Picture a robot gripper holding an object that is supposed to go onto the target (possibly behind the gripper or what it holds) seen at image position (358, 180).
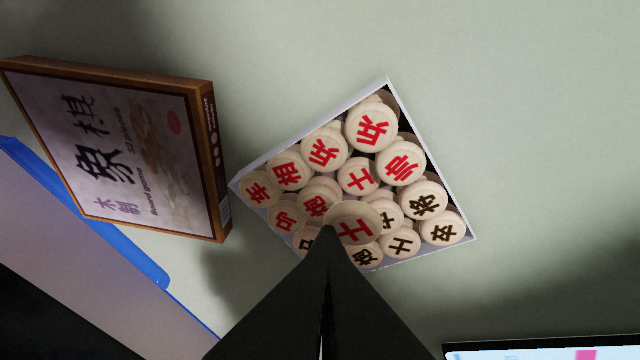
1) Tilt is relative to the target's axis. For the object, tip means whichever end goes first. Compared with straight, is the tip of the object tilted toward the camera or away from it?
The tip is tilted 7.7° toward the camera.
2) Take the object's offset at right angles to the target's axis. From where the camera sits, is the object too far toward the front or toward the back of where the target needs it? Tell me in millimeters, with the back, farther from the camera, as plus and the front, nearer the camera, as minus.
-4.6 mm
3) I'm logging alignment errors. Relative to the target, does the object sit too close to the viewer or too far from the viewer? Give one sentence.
It sits too close to the viewer.
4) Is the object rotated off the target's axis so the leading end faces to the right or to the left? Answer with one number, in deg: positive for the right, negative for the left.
-0.1
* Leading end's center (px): (353, 217)
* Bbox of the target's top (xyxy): [338, 162, 380, 197]
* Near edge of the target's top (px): (359, 162)
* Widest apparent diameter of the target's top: 42 px
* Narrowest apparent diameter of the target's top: 34 px
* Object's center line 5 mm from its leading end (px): (352, 225)
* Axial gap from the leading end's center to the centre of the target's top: 38.3 mm
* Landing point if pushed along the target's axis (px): (355, 173)
